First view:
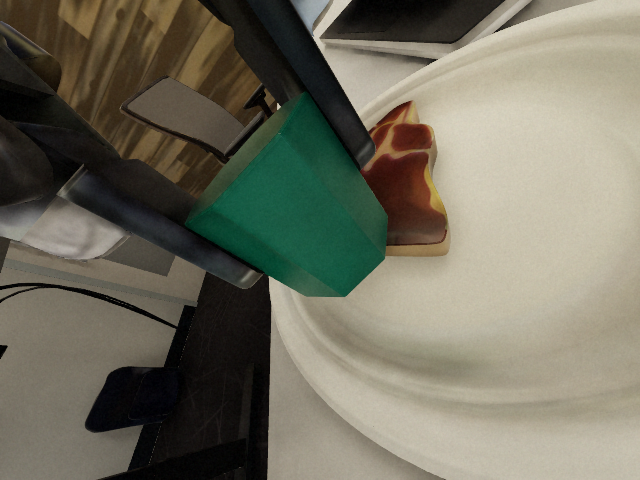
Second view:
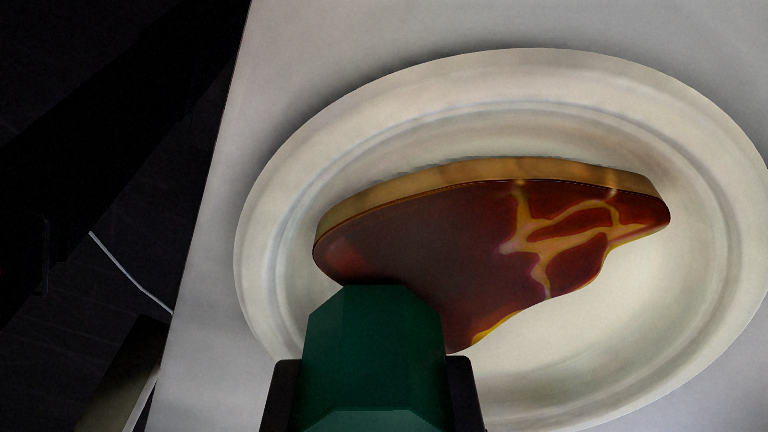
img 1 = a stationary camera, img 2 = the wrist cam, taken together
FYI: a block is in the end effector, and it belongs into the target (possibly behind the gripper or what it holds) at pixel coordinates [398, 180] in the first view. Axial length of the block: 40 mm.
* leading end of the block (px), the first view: (336, 246)
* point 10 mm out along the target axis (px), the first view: (389, 162)
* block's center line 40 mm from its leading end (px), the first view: (241, 157)
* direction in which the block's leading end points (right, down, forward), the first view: [0.60, 0.54, 0.59]
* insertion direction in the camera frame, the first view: [0.60, 0.45, 0.66]
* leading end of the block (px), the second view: (374, 333)
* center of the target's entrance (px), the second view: (491, 306)
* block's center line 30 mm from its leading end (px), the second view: (373, 423)
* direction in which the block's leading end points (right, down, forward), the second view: [-0.01, -0.53, 0.85]
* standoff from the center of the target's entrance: 7 mm
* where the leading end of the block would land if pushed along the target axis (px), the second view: (376, 315)
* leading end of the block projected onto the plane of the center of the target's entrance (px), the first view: (345, 253)

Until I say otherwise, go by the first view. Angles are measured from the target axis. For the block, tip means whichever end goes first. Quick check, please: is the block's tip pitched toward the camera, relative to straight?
Yes

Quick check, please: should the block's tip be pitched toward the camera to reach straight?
No

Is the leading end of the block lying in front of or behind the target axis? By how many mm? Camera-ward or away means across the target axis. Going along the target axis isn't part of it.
in front, 13 mm

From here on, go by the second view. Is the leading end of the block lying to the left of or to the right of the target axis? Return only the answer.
left

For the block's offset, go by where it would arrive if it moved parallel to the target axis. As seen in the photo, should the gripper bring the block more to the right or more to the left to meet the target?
It should bring it more to the right.
